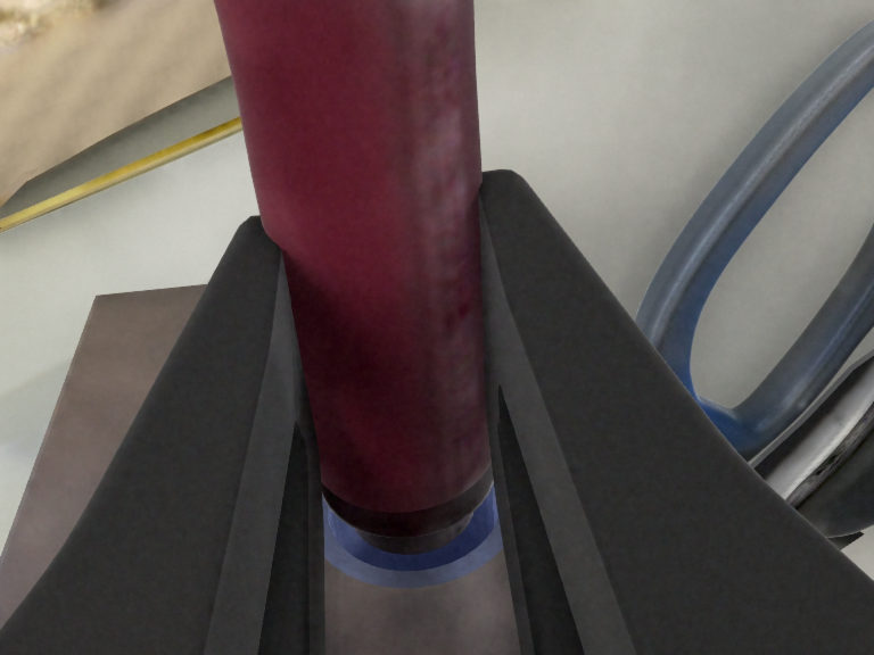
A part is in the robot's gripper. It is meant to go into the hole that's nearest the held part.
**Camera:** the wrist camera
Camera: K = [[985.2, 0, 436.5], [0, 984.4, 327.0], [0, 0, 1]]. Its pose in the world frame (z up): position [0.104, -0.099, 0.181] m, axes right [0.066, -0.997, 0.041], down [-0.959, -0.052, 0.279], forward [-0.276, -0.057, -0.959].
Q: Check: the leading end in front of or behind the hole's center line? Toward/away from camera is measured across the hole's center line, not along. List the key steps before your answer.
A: Leading end at [412, 505], hole at [414, 502]
Gap along the axis ≈ 5.3 mm
Pushed straight in, it lands at [416, 543]
Its miss has a component of 41.1 px toward the viewer
Scale that way ≈ 7.55 px/mm
Offset = 41.1 / 7.55 = 5.4 mm
=> in front

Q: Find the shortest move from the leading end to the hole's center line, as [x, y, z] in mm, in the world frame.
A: [1.8, 0.3, -5.1]

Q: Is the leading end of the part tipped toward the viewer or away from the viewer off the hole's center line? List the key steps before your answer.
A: If it were straight, the part would be seen about 44° from end-on
It's seen about 41° from end-on
Its back end leans 44 - 41 = 3° toward the viewer, so its leading end points away from the viewer
=> away

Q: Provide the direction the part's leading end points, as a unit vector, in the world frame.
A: [-0.91, -0.14, -0.39]

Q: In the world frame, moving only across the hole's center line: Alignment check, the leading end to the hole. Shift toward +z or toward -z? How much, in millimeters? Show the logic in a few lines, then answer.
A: Move to the right ≈ 0.2 mm, along [0.17, -0.99, -0.04]
Move away from the viewer ≈ 5.4 mm, along [0.33, 0.09, -0.94]
z: 0.2 × -0.04 + 5.4 × -0.94 = -5.1 mm
=> -z, 5.1 mm

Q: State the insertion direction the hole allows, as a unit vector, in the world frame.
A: [-0.93, -0.15, -0.34]
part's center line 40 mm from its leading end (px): [362, 118]
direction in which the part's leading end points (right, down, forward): [0.07, 0.77, 0.63]
